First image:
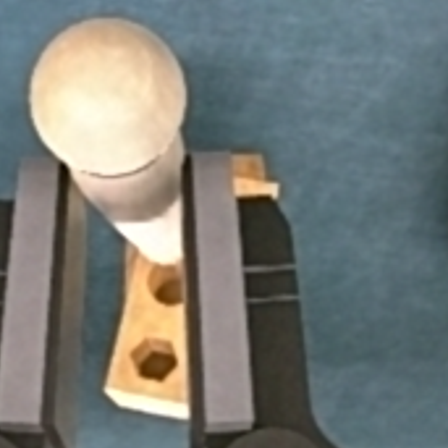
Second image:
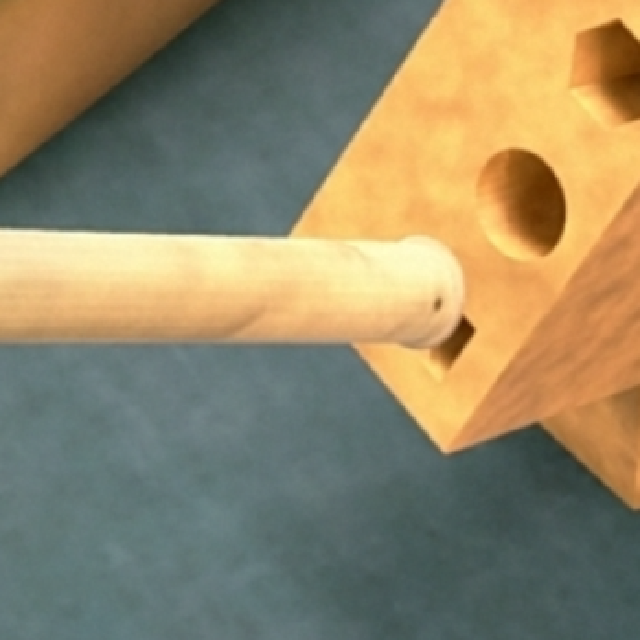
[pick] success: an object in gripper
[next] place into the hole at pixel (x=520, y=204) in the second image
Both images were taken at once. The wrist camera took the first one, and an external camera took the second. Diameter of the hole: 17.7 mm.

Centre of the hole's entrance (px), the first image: (172, 282)
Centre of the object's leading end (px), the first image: (163, 237)
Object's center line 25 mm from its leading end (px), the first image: (161, 232)
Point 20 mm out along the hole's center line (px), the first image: (169, 268)
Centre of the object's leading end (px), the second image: (418, 293)
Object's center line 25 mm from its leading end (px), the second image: (321, 291)
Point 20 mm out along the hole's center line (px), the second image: (438, 228)
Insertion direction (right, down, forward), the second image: [0.62, -0.16, 0.77]
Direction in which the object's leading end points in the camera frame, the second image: [0.55, 0.05, 0.83]
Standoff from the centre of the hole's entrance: 22 mm
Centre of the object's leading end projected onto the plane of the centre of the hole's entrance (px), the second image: (506, 266)
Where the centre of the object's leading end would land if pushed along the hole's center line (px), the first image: (166, 254)
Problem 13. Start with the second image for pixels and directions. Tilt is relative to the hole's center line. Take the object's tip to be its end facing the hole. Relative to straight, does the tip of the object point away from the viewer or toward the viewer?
away
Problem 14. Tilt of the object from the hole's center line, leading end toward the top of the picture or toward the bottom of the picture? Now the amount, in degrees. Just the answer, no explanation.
10 deg down
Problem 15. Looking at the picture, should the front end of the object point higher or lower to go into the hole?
higher
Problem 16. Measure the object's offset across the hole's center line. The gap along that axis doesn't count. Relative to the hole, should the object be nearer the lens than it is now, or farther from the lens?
Nearer
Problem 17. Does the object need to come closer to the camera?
Yes.
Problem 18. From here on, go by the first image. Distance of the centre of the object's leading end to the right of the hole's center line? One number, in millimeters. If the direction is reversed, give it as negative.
-2
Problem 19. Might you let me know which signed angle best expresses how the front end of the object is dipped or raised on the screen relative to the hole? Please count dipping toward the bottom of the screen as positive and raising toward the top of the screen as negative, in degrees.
-13°
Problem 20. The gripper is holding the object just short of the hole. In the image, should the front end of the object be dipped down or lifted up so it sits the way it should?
down
